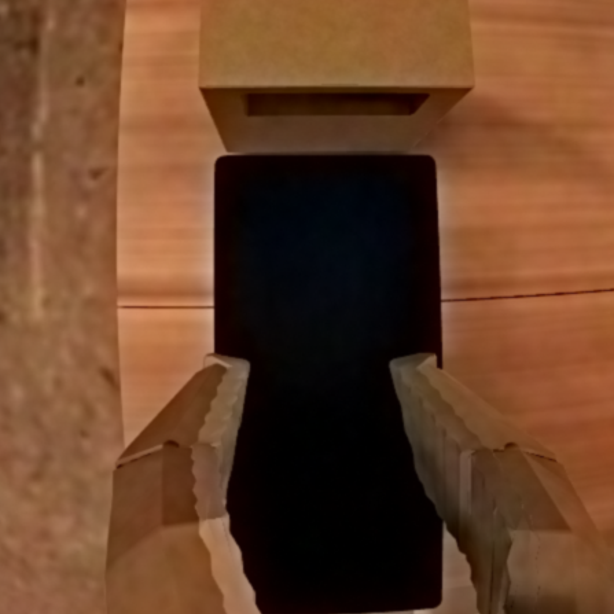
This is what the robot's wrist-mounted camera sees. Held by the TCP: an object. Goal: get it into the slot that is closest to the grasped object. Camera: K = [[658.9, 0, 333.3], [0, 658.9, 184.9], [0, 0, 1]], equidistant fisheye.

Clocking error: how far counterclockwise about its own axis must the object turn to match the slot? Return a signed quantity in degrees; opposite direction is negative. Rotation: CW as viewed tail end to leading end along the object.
-1.2

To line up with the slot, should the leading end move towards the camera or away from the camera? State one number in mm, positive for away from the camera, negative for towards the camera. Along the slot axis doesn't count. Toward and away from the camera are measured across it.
28.9

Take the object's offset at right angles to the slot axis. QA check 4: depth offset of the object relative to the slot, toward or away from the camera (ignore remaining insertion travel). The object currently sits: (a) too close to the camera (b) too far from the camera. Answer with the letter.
a

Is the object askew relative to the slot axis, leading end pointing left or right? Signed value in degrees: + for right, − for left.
0.5

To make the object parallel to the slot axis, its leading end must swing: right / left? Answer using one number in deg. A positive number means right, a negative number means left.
-0.5

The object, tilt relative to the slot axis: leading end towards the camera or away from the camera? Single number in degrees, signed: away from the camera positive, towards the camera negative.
0.5

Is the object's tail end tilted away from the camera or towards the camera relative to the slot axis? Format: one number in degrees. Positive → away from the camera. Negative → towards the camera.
-0.5

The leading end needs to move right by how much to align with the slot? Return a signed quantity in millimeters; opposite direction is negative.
3.2

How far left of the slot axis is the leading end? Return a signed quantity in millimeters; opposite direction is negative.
3.2

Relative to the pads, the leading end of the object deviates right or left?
Left
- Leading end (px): (323, 162)
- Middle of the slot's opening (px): (333, 104)
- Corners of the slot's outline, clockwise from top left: (239, 93), (431, 93), (413, 115), (244, 116)
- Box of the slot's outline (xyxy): [239, 93, 431, 116]
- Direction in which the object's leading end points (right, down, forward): [-0.02, -0.99, 0.14]
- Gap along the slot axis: 23.8 mm
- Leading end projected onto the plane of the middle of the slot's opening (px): (321, 79)
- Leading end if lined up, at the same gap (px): (335, 177)
